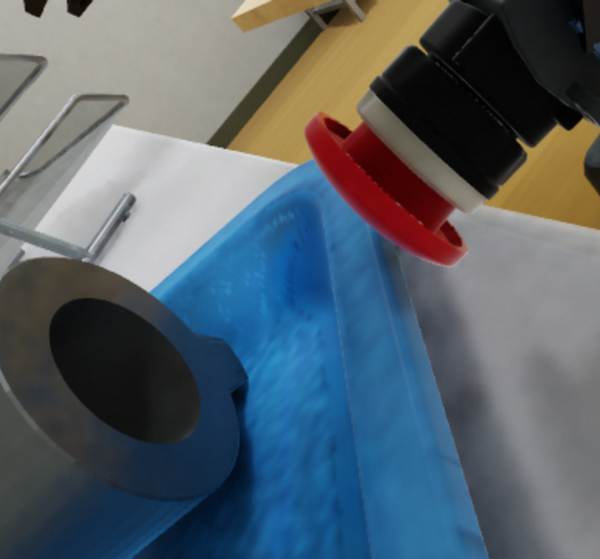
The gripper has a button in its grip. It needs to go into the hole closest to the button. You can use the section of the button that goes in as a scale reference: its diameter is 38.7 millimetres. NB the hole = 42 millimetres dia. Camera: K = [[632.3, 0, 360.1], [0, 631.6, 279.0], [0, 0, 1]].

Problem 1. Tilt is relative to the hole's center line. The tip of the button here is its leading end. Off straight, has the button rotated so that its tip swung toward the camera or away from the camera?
Away from the camera
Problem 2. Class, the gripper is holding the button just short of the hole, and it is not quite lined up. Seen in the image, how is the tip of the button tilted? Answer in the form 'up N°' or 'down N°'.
down 6°
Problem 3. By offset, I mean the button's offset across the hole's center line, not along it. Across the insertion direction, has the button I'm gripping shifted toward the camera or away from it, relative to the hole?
It has shifted toward the camera.
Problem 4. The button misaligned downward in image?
Yes
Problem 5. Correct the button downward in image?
No
